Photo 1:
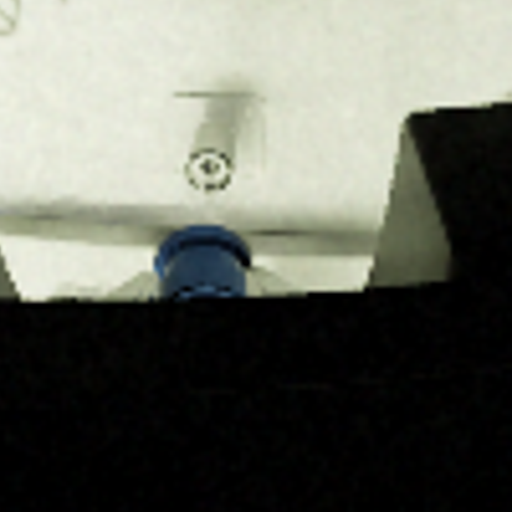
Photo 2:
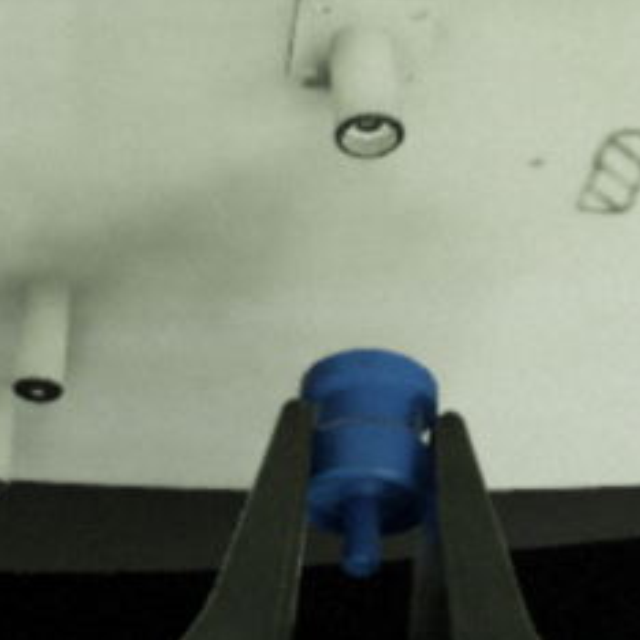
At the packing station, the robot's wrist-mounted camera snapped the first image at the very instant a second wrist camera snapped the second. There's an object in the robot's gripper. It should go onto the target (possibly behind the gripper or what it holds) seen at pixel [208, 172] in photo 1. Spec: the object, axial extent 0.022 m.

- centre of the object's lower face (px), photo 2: (369, 387)
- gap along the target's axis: 3.35 cm
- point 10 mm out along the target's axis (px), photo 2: (375, 207)
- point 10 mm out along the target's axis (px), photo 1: (203, 195)
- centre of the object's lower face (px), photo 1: (203, 261)

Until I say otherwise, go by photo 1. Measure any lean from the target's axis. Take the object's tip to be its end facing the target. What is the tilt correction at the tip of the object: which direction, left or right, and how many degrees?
Right, 8°

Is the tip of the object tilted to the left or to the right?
The tip is tilted to the left.
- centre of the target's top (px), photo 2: (369, 138)
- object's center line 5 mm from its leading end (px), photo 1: (204, 281)

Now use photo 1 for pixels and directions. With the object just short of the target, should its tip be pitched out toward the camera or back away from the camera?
Back away from the camera

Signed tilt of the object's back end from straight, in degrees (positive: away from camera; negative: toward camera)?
+7°

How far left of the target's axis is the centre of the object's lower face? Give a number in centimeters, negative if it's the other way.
-0.21

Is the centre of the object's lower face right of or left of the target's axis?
right
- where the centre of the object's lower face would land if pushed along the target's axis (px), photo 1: (221, 173)
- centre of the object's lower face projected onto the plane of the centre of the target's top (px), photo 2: (351, 137)
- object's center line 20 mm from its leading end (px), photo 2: (360, 550)

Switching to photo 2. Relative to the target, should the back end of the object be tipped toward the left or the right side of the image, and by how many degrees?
Toward the right side, 5 degrees

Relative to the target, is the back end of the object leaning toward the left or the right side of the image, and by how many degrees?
Toward the left side, 5 degrees
